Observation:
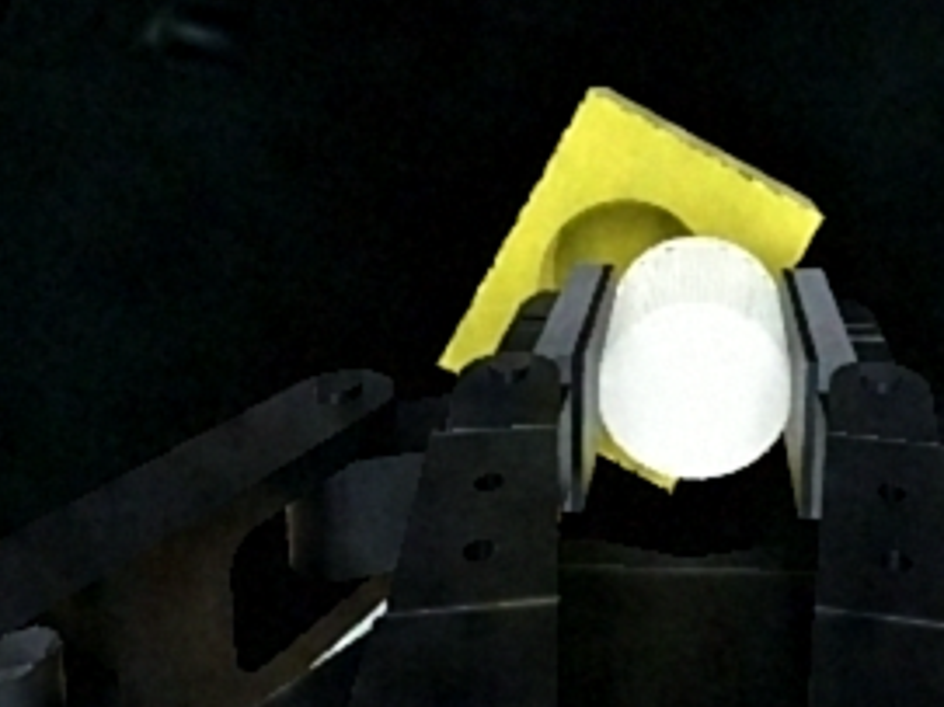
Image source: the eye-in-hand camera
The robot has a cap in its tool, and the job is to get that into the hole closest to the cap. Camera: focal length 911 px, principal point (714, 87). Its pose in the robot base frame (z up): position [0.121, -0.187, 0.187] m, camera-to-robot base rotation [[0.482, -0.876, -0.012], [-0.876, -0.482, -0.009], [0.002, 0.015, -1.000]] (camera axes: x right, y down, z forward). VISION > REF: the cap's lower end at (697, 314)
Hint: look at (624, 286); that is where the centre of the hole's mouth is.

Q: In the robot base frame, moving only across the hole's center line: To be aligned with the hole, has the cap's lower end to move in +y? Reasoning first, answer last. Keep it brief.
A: Move right ≈ -13.0 mm, along [0.48, -0.88, 0.00]
Move down in the image ≈ -3.7 mm, along [-0.88, -0.48, 0.00]
y: -13.0 × -0.88 + -3.7 × -0.48 = 13.2 mm
Answer: Yes
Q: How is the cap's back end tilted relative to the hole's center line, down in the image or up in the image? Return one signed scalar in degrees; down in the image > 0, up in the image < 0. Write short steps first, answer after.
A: Leading end at (697, 314)
20 mm back along its center line: (695, 377)
If it were straight, that would be at (695, 349)
The difference has a component of 28.2 px down in the image
At about 6.58 px/mm, that's 28.2 / 6.58 = 4.3 mm
Its back end leans asin(4.3 / 20) = 12° that way, so its leading end points up in the image
Answer: 12
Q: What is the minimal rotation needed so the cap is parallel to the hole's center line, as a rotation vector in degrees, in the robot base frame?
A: [-6, 11, 0]
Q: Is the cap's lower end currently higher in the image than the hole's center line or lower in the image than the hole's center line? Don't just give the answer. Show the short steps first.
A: Leading end at (697, 314), hole at (624, 286)
Gap along the axis ≈ 5.5 mm
Pushed straight in, it lands at (697, 306)
Its miss has a component of 20.6 px down in the image
Scale that way ≈ 5.57 px/mm
Offset = 20.6 / 5.57 = 3.7 mm
Answer: Lower
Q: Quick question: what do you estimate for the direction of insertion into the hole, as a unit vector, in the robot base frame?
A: [0.00, 0.00, -1.00]
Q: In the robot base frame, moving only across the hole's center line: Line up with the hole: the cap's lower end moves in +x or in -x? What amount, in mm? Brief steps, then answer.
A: Move right ≈ -13.0 mm, along [0.48, -0.88, 0.00]
Move down in the image ≈ -3.7 mm, along [-0.88, -0.48, 0.00]
x: -13.0 × 0.48 + -3.7 × -0.88 = -3.0 mm
Answer: -x, 3.0 mm
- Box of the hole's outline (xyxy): [538, 199, 711, 372]
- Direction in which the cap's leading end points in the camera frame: [-0.01, -0.23, 0.97]
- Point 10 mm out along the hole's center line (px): (619, 299)
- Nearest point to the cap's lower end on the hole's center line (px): (621, 293)
